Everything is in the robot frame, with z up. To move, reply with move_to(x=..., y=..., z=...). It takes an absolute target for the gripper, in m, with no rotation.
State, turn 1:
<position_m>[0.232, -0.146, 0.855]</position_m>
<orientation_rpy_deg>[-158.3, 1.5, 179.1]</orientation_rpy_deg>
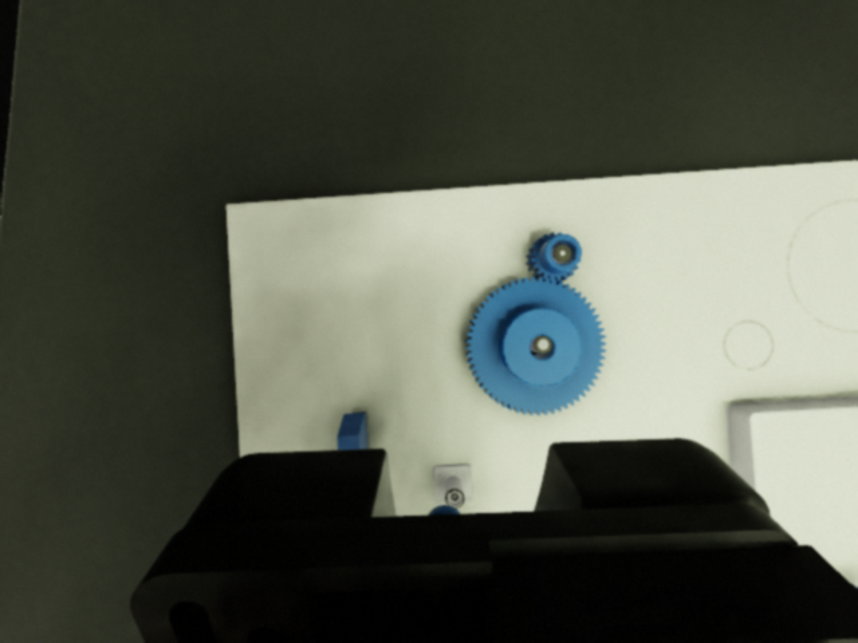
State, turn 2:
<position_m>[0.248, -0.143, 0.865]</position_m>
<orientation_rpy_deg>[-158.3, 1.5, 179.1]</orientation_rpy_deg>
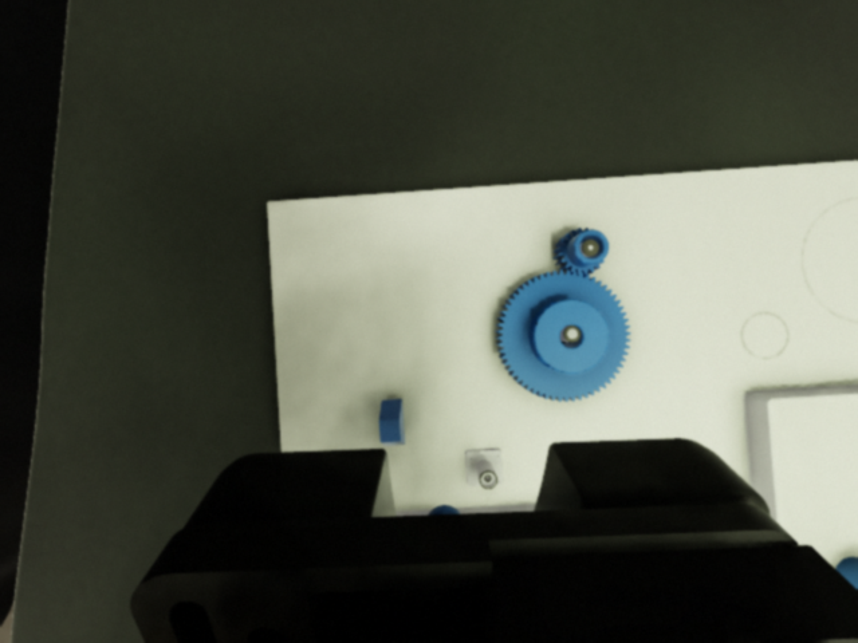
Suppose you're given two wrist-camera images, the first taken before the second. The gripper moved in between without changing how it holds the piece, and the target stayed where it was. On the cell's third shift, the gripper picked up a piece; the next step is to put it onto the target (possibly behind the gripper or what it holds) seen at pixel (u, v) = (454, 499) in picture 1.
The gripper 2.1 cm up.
move_to(x=0.248, y=-0.143, z=0.886)
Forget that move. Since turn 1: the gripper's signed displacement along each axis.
[0.016, 0.003, 0.010]
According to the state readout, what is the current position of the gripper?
[0.248, -0.143, 0.865]
